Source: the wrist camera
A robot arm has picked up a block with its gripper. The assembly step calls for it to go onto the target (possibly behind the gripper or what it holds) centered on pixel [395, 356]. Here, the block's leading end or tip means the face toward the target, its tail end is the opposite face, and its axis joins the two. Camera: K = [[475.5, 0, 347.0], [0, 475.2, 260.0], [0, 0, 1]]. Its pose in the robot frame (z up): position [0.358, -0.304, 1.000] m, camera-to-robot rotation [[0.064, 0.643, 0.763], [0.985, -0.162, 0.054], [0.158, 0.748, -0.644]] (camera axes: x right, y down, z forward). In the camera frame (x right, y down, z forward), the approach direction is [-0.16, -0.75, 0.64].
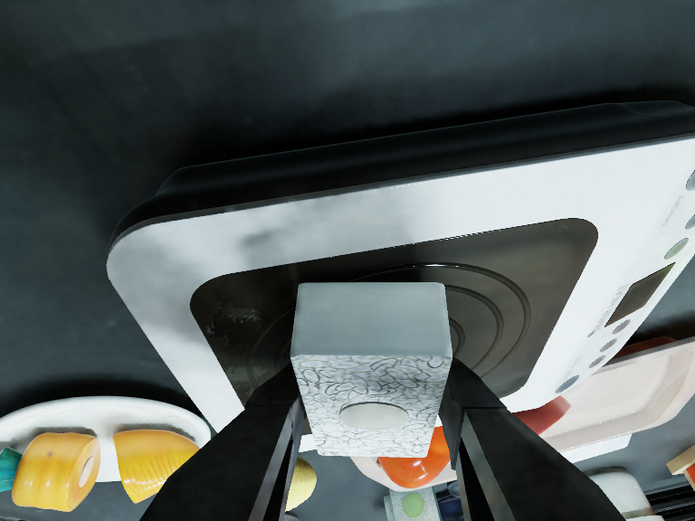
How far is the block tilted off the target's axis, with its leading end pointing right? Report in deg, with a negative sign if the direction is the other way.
11
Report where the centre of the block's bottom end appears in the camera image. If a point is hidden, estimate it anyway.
x=371, y=350
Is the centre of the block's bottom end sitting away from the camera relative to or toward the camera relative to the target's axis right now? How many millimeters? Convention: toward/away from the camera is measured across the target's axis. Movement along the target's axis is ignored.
toward, 18 mm
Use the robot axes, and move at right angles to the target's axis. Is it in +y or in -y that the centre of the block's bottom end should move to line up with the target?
+y
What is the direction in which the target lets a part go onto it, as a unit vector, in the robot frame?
[0.00, 0.00, -1.00]
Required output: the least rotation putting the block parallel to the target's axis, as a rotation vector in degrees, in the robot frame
[-11, -1, 0]
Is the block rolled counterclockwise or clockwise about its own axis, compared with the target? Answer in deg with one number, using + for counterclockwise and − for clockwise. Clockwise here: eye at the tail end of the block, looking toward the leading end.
-1
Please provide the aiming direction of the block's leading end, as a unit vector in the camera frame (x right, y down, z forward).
[0.03, -0.77, 0.63]
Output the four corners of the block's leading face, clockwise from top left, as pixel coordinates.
x=297, y=281, x=444, y=281, x=422, y=399, x=322, y=397
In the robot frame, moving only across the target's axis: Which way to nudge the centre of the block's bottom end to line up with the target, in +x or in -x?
+x
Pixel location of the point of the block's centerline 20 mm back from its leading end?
x=371, y=415
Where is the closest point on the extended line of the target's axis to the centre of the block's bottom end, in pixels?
x=399, y=371
